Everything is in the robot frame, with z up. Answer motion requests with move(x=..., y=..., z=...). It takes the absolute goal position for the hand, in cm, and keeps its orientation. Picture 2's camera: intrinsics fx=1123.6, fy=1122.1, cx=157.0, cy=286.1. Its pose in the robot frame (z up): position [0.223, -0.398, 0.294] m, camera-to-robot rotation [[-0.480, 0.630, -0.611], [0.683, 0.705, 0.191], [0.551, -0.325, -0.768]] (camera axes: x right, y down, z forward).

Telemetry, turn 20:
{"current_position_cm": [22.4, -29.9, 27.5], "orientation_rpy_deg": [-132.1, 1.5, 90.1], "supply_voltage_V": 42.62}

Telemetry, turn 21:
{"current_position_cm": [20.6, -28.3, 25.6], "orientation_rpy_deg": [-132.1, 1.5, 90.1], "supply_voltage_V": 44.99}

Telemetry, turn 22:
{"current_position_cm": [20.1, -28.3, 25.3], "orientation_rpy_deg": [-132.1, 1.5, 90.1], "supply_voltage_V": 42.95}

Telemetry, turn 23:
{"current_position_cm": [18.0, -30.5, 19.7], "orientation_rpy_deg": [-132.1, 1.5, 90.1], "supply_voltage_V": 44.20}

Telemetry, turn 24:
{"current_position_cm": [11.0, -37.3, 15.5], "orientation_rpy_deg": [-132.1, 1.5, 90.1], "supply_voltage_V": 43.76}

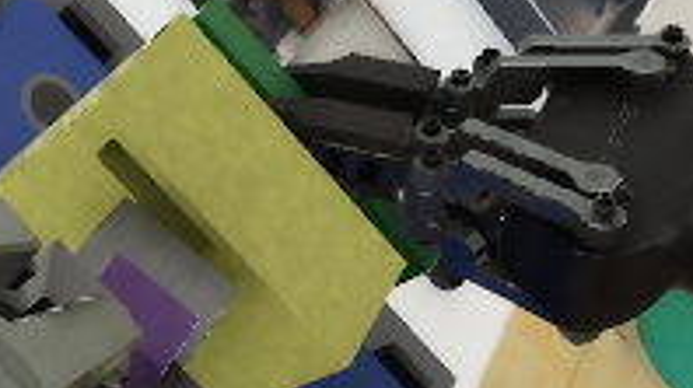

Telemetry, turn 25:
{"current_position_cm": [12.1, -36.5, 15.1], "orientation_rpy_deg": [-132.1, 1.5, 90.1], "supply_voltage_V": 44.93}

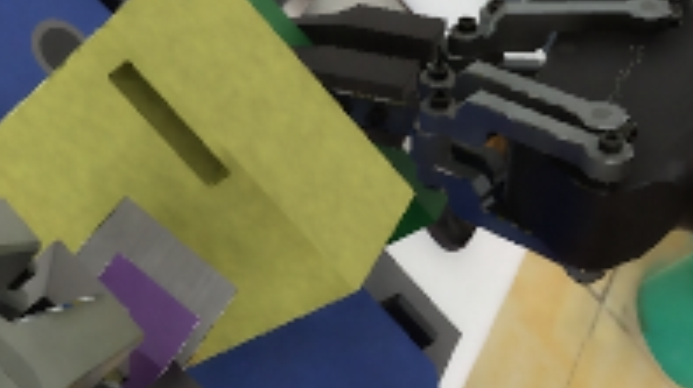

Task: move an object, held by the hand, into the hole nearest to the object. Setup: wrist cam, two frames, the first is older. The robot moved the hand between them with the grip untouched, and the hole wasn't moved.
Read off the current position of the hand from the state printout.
[12.1, -36.5, 15.1]

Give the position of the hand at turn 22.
[20.1, -28.3, 25.3]

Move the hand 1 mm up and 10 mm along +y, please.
move(x=12.1, y=-35.5, z=15.2)
